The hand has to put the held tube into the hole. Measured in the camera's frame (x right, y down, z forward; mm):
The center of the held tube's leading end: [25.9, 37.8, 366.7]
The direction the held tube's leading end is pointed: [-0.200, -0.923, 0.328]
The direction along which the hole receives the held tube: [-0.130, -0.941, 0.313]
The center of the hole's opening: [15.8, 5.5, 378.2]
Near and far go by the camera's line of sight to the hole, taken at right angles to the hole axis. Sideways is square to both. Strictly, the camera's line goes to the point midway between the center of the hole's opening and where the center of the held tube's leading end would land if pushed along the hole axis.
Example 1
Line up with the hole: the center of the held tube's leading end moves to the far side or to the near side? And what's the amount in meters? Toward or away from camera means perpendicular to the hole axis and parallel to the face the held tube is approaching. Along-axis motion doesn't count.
0.0001 m to the far side

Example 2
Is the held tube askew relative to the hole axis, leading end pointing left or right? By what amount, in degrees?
4° left

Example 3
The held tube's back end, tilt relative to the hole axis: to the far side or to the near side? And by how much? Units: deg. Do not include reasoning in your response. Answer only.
1° to the near side

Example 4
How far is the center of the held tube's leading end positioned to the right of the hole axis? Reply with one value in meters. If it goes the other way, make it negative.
0.0056
